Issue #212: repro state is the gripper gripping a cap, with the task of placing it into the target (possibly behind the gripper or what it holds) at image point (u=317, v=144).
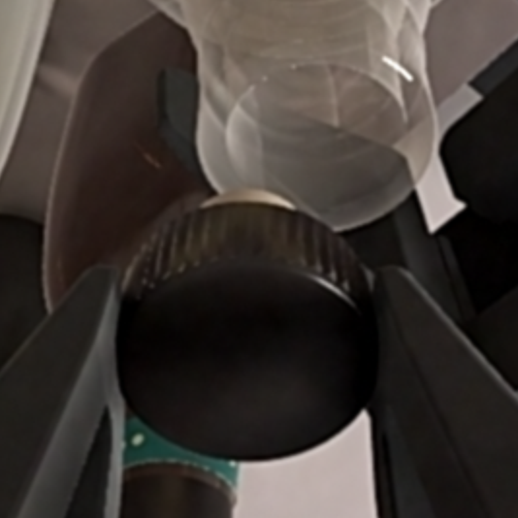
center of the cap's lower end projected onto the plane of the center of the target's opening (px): [247, 214]

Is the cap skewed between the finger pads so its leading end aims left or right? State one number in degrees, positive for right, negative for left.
0
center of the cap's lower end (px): [246, 238]

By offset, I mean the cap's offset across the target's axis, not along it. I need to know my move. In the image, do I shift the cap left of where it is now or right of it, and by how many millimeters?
Right of it, 9.1 mm
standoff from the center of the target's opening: 4.8 mm
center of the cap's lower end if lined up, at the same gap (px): [319, 167]
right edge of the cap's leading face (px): [307, 236]

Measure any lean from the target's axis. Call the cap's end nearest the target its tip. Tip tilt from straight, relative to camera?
11° away from the camera.

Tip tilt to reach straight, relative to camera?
11° toward the camera.
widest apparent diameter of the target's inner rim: 185 px
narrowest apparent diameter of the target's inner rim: 147 px
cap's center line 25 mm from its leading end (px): [246, 357]

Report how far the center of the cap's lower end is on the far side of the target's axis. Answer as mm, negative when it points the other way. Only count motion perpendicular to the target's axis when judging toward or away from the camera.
11.1

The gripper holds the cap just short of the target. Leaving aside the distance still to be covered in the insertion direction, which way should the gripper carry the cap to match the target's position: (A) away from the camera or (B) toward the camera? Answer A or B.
B
